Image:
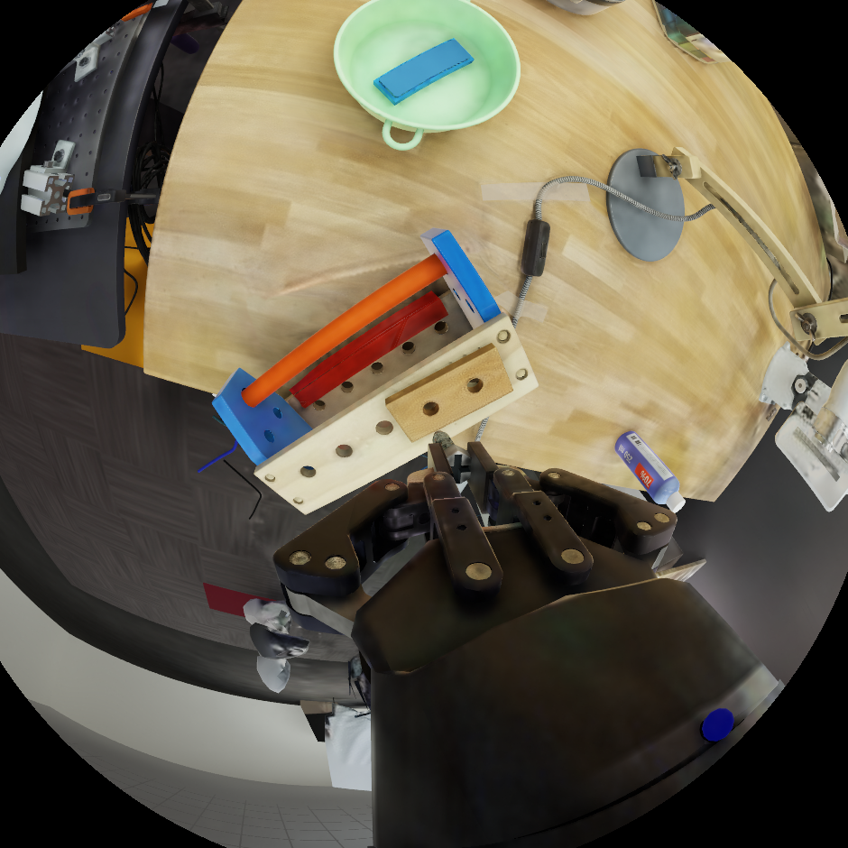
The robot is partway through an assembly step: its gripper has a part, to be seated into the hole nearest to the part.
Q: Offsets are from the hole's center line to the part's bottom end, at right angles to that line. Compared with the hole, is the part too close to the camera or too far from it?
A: Too close
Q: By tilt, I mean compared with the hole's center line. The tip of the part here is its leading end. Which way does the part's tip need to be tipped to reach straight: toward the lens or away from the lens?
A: Toward the lens, by 18°.
